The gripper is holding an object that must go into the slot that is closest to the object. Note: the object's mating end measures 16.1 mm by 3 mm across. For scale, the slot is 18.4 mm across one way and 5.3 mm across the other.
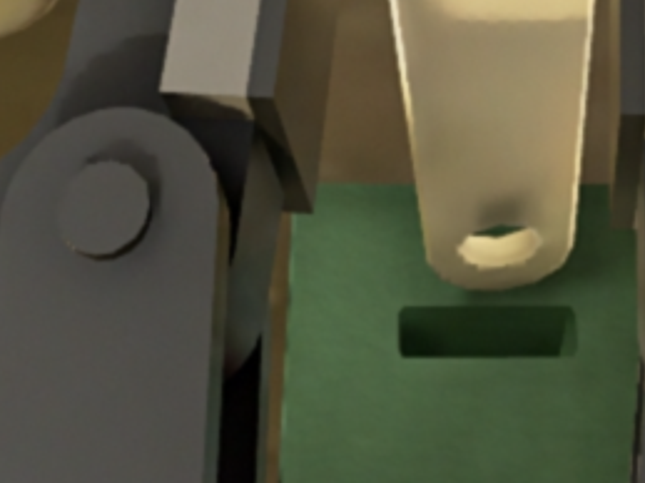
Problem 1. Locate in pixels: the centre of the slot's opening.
[487, 331]
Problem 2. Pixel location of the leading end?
[499, 278]
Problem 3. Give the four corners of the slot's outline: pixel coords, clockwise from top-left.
[398, 306], [575, 305], [578, 357], [397, 358]
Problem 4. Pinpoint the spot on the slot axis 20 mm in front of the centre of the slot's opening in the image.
[500, 238]
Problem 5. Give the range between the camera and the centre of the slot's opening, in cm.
20.0 cm
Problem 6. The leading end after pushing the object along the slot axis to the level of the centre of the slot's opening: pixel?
[499, 283]
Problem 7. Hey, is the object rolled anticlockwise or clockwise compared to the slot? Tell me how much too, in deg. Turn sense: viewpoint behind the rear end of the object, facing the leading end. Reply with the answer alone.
anticlockwise, 4°
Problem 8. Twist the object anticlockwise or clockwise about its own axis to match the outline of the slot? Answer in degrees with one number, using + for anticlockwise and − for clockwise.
-4
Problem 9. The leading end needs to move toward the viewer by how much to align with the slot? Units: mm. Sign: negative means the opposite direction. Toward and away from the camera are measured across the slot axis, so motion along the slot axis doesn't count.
5.1
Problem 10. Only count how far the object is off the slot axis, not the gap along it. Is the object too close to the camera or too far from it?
Too far
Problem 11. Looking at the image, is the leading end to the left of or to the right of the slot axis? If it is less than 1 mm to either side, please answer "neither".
neither
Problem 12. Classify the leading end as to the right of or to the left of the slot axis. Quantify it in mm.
right, 0.5 mm
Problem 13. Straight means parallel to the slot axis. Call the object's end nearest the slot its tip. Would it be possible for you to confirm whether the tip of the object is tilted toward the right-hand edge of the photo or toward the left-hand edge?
It is tilted toward the right-hand edge.
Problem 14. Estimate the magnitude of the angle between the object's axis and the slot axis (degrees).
4°
